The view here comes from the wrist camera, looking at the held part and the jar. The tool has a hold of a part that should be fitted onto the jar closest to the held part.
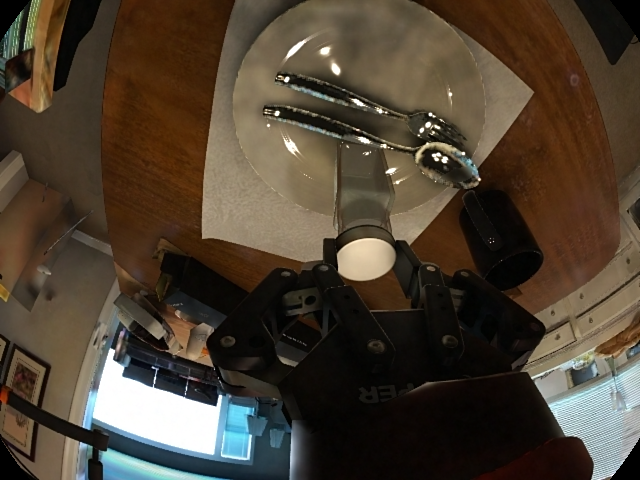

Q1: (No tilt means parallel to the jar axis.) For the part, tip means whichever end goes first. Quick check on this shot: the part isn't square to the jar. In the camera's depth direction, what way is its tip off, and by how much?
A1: Away from the camera, 5.2°

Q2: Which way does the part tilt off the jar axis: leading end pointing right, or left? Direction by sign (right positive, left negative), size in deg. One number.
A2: -4.8

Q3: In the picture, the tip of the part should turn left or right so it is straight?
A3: right

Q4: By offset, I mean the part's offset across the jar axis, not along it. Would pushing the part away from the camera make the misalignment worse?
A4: Yes

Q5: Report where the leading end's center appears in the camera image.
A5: [363, 249]

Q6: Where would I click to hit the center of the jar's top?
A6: [365, 235]

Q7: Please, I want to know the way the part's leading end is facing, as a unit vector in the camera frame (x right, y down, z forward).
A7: [-0.01, -0.68, 0.73]

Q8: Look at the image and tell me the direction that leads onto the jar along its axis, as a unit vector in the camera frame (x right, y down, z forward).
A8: [0.06, -0.75, 0.66]

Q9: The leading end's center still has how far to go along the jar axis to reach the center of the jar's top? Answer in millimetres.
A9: 9.1 mm

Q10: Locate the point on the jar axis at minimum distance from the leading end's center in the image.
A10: [366, 245]

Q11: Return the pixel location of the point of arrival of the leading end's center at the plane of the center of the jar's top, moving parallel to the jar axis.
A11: [362, 239]

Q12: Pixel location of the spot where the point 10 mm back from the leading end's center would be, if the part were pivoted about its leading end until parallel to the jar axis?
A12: [364, 261]
